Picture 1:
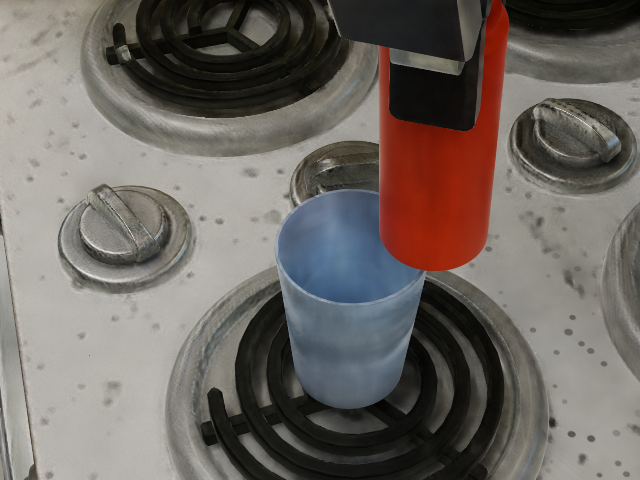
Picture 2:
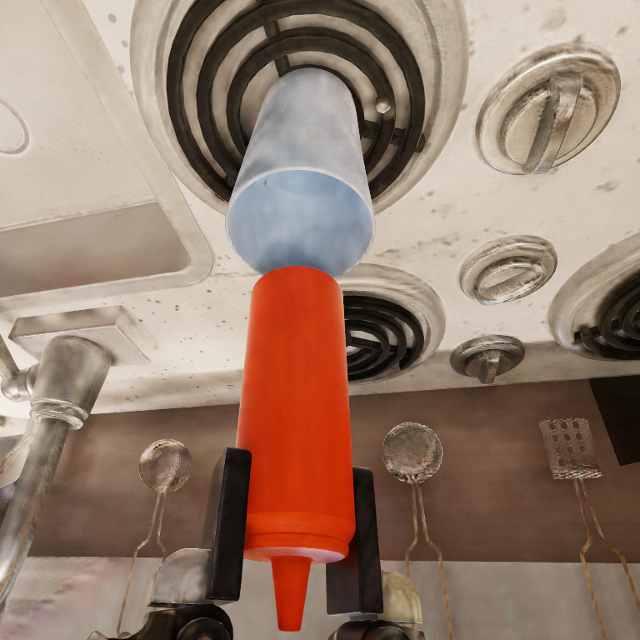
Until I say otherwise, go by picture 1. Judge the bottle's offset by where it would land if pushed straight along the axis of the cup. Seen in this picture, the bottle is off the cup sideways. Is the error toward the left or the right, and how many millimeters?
Toward the right, 24.7 mm
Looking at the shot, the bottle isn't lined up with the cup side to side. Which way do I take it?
Left
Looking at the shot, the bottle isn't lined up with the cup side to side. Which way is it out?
Right
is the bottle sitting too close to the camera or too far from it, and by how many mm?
too far from the camera, 1.7 mm
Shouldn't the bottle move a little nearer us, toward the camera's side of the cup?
Yes
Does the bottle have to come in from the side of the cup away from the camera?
Yes
